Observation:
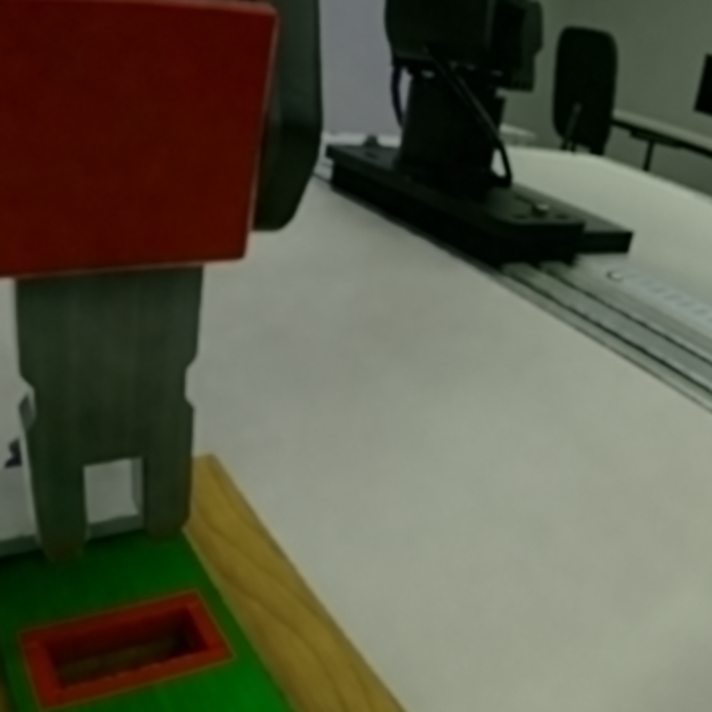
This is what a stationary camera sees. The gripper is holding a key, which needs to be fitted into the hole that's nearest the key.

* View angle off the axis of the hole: 40.1°
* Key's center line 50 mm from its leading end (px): (123, 20)
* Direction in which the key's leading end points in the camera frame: [-0.17, 0.88, 0.44]
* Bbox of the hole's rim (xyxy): [43, 609, 205, 687]
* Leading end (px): (112, 545)
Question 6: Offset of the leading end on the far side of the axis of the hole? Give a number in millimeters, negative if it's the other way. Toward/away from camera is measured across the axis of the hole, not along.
2.4
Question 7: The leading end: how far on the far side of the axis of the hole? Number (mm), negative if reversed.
2.4
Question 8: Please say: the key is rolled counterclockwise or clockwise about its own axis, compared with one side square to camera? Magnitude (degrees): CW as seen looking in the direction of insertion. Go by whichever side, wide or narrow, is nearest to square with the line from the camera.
Counterclockwise, 12.9°
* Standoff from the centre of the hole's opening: 13.6 mm
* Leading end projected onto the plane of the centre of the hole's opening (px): (121, 631)
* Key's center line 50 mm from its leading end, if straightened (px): (116, 20)
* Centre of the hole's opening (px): (123, 647)
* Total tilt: 0.7°
